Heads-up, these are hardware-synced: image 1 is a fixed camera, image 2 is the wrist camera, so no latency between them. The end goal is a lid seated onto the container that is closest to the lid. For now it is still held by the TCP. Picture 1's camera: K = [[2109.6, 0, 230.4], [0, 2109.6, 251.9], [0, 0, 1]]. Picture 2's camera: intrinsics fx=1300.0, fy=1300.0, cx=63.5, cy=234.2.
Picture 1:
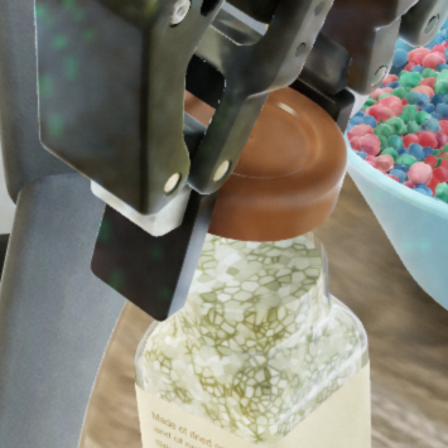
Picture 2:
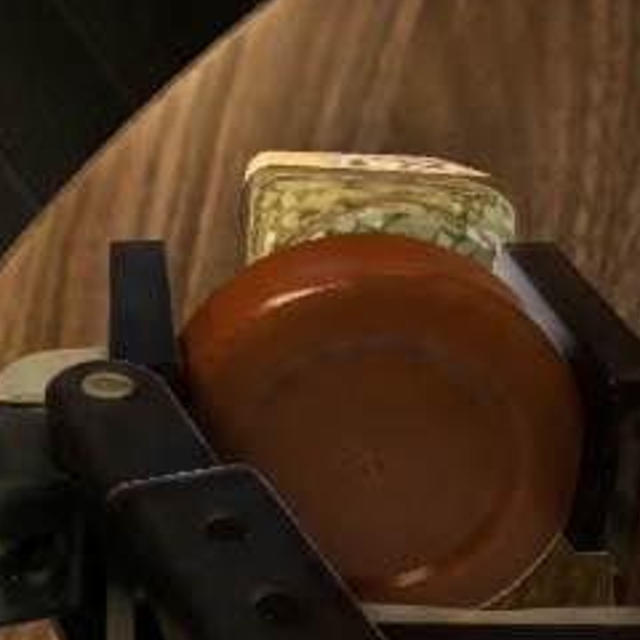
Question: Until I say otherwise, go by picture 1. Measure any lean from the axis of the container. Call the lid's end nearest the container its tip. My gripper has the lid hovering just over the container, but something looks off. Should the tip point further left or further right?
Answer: Further right.

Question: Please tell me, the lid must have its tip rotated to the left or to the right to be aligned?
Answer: To the right.

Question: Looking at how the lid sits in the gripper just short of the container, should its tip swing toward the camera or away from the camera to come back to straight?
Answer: Its tip should swing 4° toward the camera.

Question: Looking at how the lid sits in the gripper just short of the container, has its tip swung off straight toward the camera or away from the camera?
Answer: Its tip has swung 4° away from the camera.

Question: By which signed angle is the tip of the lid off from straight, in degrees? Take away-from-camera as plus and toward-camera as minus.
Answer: +4°

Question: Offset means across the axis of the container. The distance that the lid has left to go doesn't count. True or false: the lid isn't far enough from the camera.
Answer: True

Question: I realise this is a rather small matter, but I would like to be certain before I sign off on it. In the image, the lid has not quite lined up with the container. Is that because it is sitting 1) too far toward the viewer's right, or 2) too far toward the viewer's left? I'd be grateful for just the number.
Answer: 2

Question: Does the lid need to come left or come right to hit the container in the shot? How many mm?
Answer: Right, 1.0 mm
